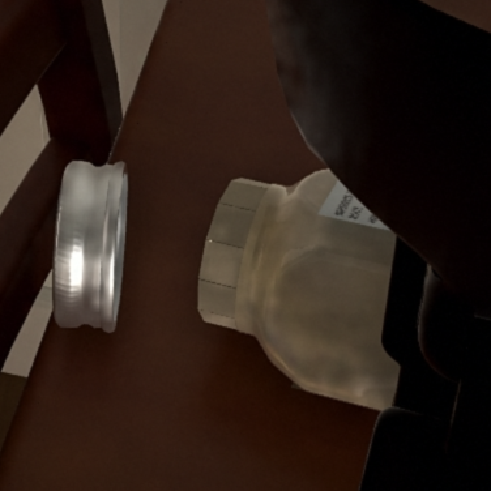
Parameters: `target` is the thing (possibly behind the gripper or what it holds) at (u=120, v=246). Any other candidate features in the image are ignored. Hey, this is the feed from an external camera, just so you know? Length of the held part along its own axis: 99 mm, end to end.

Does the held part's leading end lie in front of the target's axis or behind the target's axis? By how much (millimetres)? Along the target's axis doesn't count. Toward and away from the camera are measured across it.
Unclear from this view: probably between 23.0 mm in front and 0.0 mm. A closer look or another angle would help.
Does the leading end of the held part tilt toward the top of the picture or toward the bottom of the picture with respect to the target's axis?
up
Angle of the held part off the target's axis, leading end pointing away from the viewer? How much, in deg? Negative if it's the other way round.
16
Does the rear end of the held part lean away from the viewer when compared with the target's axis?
no
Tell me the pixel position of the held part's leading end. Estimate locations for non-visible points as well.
[222, 248]
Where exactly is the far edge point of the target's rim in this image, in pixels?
[124, 246]
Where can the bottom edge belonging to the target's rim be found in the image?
[114, 321]
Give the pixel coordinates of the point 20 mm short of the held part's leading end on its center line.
[303, 268]
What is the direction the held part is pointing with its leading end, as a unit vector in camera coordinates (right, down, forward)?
[-0.95, -0.21, 0.22]
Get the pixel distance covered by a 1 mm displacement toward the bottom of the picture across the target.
4.2
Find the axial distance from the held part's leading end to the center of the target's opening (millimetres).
24.5 mm
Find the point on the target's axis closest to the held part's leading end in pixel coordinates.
[221, 253]
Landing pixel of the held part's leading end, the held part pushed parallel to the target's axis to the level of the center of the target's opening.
[119, 242]
